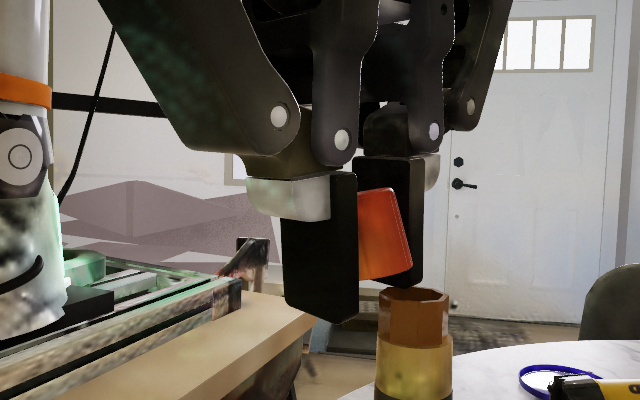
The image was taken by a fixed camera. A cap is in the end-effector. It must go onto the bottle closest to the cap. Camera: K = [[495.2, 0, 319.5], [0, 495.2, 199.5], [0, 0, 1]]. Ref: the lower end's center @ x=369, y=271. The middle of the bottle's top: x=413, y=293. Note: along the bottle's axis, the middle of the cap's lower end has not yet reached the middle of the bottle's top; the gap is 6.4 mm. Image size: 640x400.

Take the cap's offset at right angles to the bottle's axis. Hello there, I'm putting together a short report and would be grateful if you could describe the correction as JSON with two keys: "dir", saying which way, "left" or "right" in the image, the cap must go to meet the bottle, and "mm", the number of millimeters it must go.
{"dir": "right", "mm": 12.0}
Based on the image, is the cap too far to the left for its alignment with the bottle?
Yes
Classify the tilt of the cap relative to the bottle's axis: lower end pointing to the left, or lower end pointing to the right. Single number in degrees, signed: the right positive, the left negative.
11.2
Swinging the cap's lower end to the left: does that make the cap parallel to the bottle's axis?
Yes
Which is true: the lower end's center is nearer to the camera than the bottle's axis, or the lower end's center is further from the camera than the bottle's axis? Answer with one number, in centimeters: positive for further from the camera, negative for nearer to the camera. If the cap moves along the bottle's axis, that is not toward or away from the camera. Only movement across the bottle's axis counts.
-0.44
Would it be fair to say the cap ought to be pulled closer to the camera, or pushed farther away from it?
pushed
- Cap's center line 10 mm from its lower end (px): x=363, y=234
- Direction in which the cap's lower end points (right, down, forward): [0.17, 0.99, 0.02]
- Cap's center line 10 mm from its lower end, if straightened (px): x=370, y=234
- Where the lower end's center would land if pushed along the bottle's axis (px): x=368, y=295
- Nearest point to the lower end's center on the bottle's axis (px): x=414, y=270
